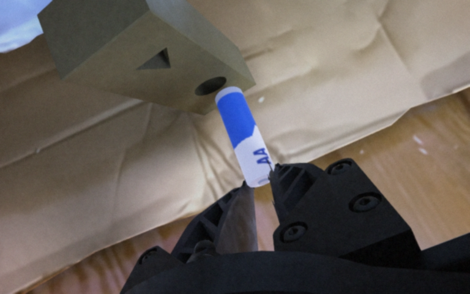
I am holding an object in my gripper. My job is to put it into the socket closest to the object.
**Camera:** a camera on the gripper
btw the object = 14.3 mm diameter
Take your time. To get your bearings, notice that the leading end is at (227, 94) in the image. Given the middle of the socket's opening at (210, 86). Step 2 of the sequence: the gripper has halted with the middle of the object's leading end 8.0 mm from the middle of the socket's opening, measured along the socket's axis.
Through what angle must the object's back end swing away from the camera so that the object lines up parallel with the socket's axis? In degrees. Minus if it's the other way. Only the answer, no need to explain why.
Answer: 15

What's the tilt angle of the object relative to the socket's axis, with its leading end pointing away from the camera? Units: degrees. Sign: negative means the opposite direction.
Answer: 15

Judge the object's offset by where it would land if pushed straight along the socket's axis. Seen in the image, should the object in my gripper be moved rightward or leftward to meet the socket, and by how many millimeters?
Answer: Leftward, 6 mm

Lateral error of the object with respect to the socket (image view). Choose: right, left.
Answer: Right

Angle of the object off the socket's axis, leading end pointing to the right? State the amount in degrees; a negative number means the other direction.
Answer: 3

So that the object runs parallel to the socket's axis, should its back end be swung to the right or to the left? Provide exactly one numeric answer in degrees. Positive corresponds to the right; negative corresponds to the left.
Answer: 3

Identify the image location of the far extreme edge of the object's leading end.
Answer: (230, 102)

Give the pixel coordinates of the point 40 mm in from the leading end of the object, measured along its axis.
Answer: (255, 163)

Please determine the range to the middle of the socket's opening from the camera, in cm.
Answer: 16.2 cm

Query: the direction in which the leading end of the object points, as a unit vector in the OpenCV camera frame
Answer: [-0.33, -0.85, 0.42]

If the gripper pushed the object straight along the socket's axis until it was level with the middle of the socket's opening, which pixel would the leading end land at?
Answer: (221, 81)

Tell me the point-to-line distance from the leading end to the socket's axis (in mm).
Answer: 6 mm
